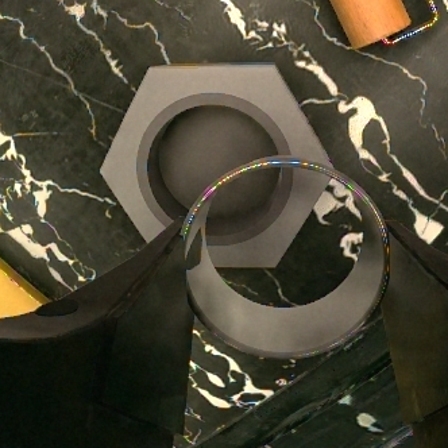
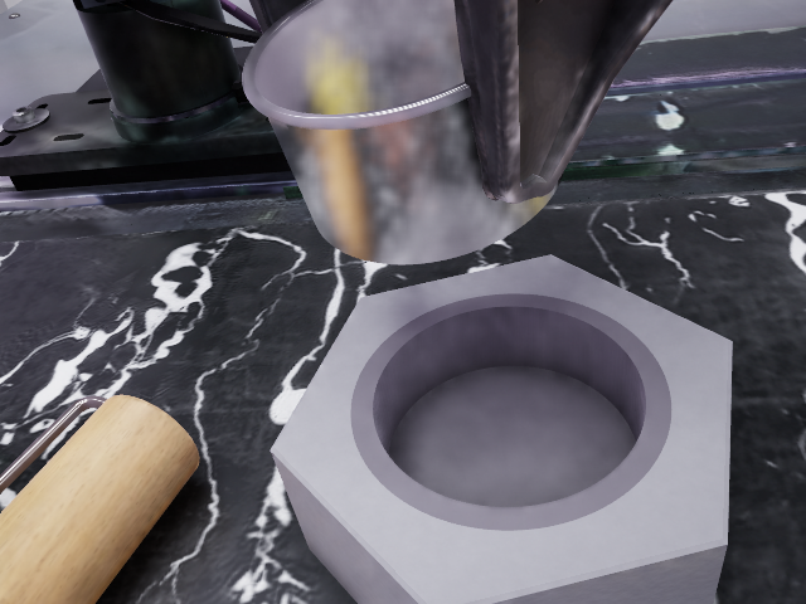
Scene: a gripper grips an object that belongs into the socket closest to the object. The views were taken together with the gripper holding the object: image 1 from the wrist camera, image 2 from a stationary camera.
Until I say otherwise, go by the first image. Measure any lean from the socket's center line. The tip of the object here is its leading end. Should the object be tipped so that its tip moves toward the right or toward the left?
Its tip should move toward the left.
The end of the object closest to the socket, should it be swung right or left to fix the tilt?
It should be swung left.
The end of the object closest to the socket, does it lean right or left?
It leans right.
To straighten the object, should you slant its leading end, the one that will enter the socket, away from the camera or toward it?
toward
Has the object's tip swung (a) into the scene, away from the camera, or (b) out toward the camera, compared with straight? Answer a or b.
a
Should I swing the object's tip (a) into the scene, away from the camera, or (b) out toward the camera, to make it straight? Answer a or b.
b
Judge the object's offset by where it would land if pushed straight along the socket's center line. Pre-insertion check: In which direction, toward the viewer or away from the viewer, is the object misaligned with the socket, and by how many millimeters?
Away from the viewer, 5.4 mm
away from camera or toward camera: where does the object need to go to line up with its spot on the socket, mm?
toward camera, 5.4 mm
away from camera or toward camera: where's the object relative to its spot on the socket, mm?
away from camera, 5.4 mm
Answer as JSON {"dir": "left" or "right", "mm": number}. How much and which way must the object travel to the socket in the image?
{"dir": "left", "mm": 31.7}
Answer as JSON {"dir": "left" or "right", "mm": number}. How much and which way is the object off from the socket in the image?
{"dir": "right", "mm": 31.7}
